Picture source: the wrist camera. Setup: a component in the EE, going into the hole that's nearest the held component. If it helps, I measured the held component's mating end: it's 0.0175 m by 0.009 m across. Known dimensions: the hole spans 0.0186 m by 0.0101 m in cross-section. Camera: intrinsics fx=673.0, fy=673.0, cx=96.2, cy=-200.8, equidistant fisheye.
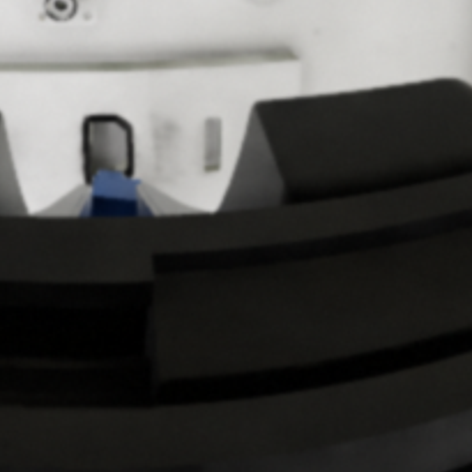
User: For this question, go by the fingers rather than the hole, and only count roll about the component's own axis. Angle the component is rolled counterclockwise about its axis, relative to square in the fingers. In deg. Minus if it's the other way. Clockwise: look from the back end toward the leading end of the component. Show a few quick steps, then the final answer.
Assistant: Across its leading end, its midline runs from [93, 198] to [128, 202]
Square in the fingers, that would run from [93, 200] to [128, 199]
So it's rolled about 8° clockwise
So: -8
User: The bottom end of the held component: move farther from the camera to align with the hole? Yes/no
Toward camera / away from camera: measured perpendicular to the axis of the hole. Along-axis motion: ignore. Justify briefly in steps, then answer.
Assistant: Leading end at [111, 200], hole at [109, 151]
Gap along the axis ≈ 16.8 mm
Pushed straight in, it lands at [110, 172]
Its miss has a component of 21.2 px farther from the camera
Scale that way ≈ 3.09 px/mm
Offset = 21.2 / 3.09 = 6.9 mm
So: no
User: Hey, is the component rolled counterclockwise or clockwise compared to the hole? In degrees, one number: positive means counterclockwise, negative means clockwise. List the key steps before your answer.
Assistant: Across its leading end, its midline runs from [93, 198] to [128, 202]
Matched to the hole, that would run from [93, 200] to [128, 199]
So it's rolled about 9° clockwise
So: -9
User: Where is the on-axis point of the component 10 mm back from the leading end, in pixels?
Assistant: [111, 214]
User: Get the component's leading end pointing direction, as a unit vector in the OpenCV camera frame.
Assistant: [0.01, 0.22, 0.98]
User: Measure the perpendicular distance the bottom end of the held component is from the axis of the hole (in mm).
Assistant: 6.9
